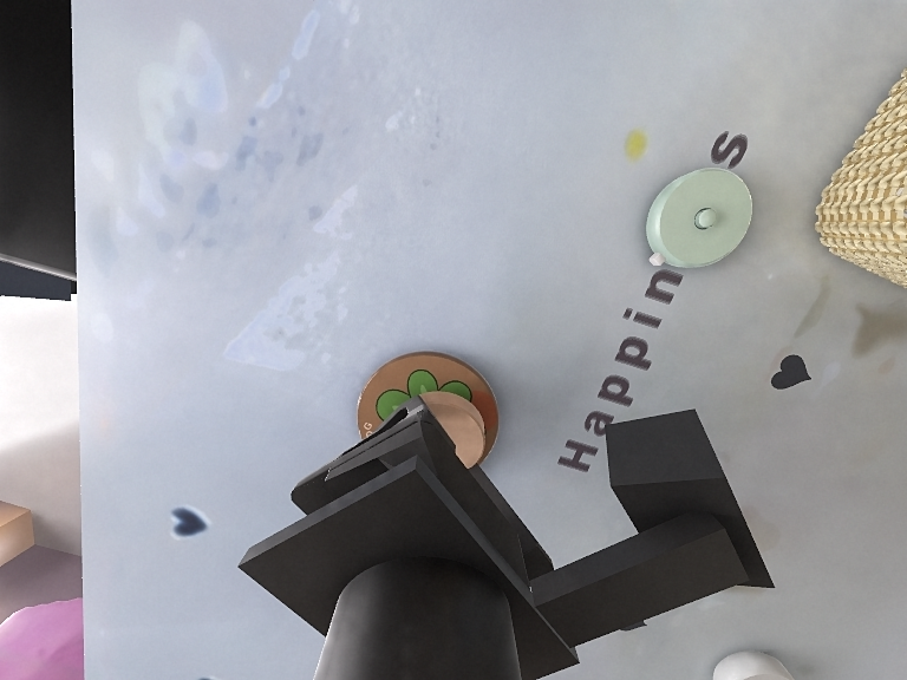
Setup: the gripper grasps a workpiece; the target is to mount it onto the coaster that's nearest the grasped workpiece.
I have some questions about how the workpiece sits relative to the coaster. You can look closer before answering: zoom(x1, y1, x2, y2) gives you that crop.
zoom(270, 230, 600, 560)
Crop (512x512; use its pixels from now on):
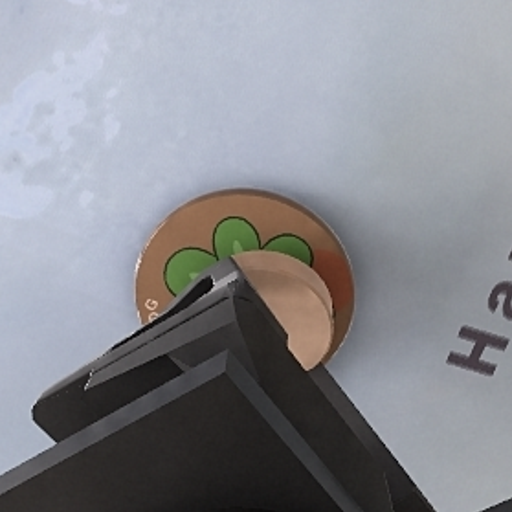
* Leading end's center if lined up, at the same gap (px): (241, 306)
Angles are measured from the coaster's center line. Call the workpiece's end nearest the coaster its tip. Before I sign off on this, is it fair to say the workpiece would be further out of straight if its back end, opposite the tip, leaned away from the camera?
Yes
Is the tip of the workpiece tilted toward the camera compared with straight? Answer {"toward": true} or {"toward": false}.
{"toward": true}
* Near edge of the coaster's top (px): (264, 195)
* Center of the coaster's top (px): (243, 299)
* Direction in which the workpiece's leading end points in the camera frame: [0.07, -0.35, 0.93]
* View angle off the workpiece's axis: 38 degrees
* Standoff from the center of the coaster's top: 5.8 mm
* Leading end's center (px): (264, 307)
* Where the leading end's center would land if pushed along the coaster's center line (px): (266, 300)
